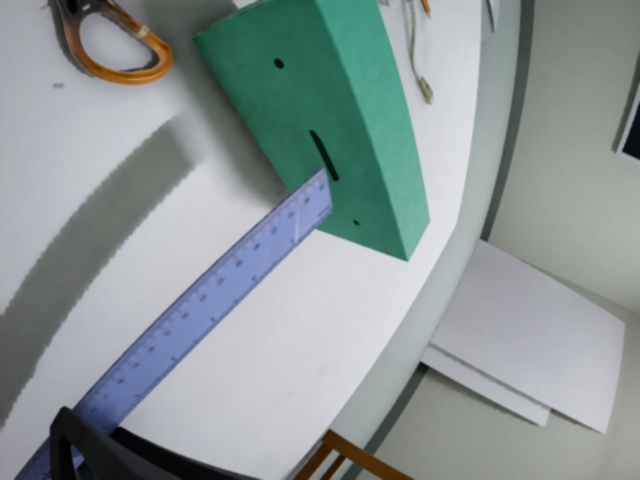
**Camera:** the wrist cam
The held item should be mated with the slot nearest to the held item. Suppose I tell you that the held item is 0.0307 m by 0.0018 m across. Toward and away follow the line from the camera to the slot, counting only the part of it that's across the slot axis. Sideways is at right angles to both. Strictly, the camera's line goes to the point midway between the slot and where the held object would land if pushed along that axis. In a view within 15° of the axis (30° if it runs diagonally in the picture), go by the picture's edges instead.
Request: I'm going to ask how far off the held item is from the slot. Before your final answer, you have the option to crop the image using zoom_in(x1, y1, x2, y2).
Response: zoom_in(140, 20, 520, 400)
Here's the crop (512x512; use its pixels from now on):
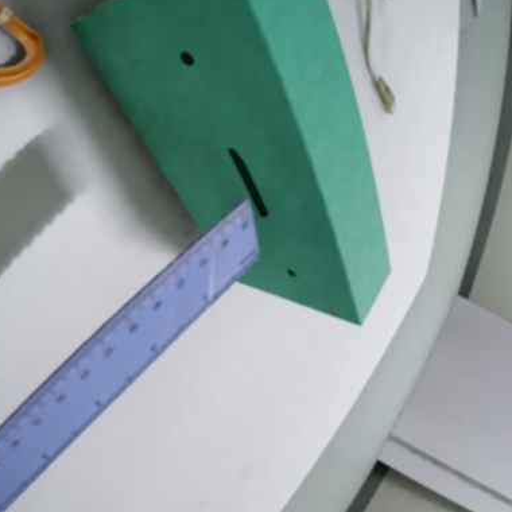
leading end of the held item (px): [255, 228]
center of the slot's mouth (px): [250, 185]
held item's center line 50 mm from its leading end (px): [152, 324]
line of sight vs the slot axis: 58 degrees
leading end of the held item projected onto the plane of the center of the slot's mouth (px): [273, 205]
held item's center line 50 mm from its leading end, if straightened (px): [170, 340]
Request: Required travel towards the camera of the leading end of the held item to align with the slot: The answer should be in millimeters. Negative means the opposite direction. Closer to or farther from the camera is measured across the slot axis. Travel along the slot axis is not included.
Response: 0.8
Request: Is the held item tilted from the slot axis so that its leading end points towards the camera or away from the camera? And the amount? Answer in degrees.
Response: away, 1 degree
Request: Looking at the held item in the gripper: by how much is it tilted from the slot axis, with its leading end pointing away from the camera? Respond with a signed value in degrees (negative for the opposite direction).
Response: 1
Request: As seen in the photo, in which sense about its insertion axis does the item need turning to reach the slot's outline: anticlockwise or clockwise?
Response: anticlockwise
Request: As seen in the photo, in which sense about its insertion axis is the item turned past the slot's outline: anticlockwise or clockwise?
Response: clockwise
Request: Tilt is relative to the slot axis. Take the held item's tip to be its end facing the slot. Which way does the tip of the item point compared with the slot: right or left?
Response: Right
